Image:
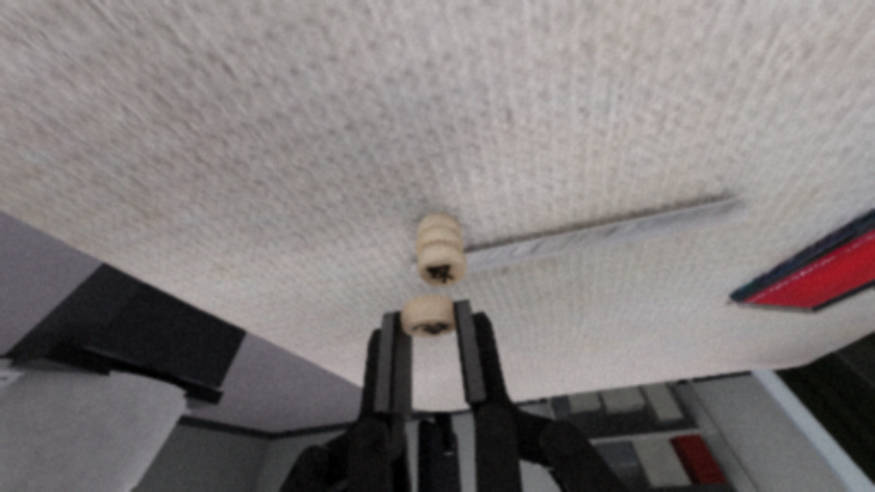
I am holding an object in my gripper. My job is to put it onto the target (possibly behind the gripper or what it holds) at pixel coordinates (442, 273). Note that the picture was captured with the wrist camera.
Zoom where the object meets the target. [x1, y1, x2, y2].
[340, 180, 520, 360]
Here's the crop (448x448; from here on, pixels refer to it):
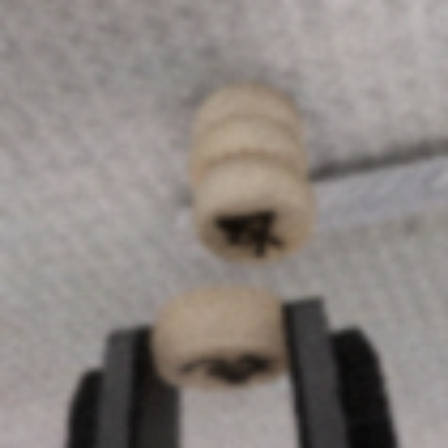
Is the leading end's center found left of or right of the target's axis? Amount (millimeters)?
7 mm left
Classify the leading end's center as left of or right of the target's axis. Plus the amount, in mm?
7 mm left
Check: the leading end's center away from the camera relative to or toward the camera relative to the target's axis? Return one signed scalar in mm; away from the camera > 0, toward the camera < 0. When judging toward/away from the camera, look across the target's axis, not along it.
1
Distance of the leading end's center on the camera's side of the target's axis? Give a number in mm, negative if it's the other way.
-1
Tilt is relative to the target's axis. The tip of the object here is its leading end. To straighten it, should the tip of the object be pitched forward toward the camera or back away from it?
The tip should be pitched back away from the camera.
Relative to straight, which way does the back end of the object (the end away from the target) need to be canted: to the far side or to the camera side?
Camera side
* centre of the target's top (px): [255, 233]
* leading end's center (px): [222, 310]
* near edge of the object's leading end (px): [220, 281]
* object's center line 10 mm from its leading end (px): [226, 365]
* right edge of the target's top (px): [316, 230]
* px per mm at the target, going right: 5.1
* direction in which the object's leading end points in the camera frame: [-0.07, -0.80, 0.59]
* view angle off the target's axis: 52 degrees
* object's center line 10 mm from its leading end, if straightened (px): [224, 362]
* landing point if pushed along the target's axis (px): [221, 239]
